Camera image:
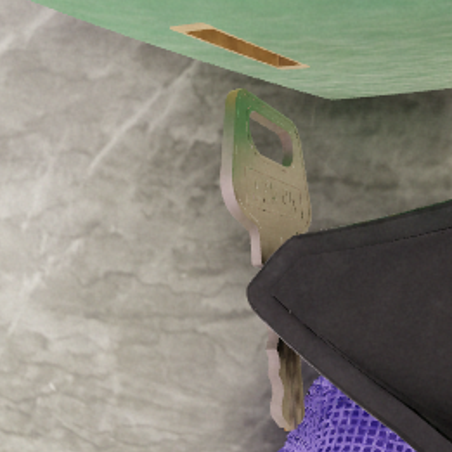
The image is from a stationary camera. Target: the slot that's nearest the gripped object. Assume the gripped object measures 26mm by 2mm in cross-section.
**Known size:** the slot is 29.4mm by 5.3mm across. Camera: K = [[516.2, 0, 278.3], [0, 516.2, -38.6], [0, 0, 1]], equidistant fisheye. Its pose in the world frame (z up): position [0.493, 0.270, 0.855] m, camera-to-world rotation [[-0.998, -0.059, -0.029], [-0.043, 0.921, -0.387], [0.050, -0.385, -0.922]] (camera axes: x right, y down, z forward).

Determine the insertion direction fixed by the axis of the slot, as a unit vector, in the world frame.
[0.04, -1.00, 0.00]
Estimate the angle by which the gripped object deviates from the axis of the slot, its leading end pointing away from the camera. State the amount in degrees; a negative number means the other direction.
17
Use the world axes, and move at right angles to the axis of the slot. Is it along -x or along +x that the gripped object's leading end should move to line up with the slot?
+x
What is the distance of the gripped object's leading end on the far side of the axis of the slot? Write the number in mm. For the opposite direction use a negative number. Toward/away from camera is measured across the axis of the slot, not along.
-0.7
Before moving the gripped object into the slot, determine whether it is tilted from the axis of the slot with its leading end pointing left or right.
left
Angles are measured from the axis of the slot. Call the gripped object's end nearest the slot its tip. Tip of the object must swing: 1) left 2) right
2
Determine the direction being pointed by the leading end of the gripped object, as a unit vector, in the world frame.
[0.10, -0.95, -0.29]
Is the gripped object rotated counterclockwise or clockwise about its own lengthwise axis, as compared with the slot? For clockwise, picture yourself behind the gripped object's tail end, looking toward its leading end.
clockwise
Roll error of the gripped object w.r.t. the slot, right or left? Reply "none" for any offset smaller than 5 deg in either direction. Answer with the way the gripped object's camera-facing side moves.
none
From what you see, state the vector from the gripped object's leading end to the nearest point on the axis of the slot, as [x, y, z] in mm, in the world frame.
[2.7, 0.1, -0.7]
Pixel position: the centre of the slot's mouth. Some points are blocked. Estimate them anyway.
[249, 50]
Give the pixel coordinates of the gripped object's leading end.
[265, 106]
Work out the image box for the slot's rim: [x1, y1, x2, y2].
[183, 28, 302, 67]
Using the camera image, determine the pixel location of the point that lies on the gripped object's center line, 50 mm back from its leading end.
[289, 420]
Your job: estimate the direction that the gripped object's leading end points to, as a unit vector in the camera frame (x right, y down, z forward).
[-0.07, -0.77, 0.63]
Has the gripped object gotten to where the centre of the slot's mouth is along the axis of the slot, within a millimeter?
no
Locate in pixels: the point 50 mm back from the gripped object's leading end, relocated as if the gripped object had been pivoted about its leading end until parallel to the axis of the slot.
[262, 394]
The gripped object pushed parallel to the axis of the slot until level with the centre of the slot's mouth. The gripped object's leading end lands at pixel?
[266, 50]
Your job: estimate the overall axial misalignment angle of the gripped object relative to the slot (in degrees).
17 deg
